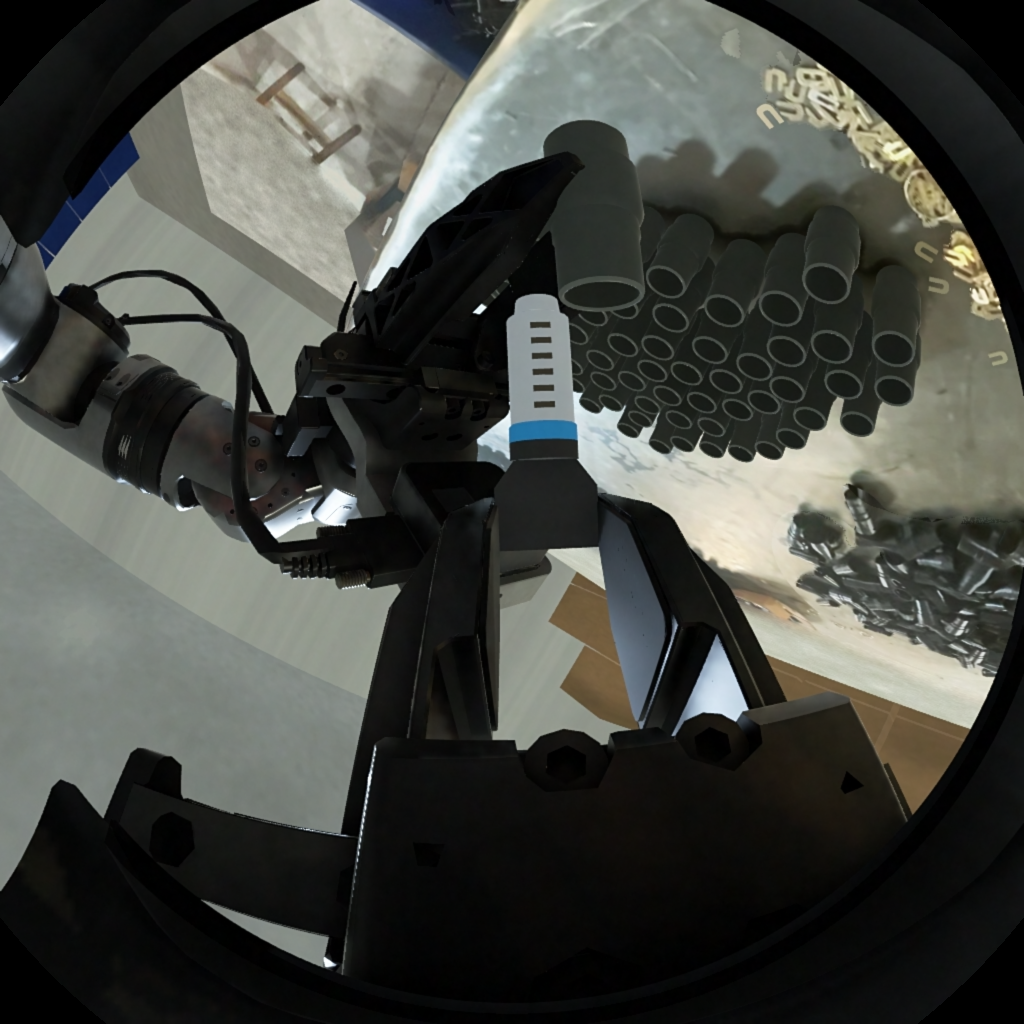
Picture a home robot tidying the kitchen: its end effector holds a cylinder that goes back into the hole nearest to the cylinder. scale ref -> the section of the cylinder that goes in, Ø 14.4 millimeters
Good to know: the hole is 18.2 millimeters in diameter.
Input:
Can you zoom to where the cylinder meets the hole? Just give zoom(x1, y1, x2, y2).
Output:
zoom(280, 180, 670, 570)
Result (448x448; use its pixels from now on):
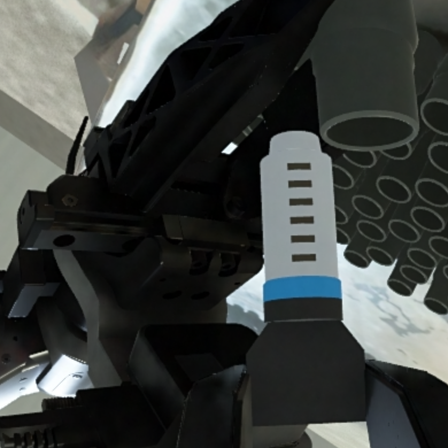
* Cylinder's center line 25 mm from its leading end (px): [300, 256]
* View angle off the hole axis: 67°
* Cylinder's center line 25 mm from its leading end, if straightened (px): [300, 256]

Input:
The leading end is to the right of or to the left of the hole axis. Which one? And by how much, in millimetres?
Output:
15.7 mm left

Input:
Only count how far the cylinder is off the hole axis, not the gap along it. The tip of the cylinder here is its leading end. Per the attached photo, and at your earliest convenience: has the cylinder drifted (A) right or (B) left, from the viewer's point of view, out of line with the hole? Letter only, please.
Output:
B

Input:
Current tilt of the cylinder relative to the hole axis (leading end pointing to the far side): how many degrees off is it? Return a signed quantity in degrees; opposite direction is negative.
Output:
0
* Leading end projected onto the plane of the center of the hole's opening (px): [294, 134]
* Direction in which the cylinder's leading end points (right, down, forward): [-0.04, -1.00, -0.05]
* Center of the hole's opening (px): [369, 134]
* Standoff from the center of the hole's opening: 1.3 mm
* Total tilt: 1°
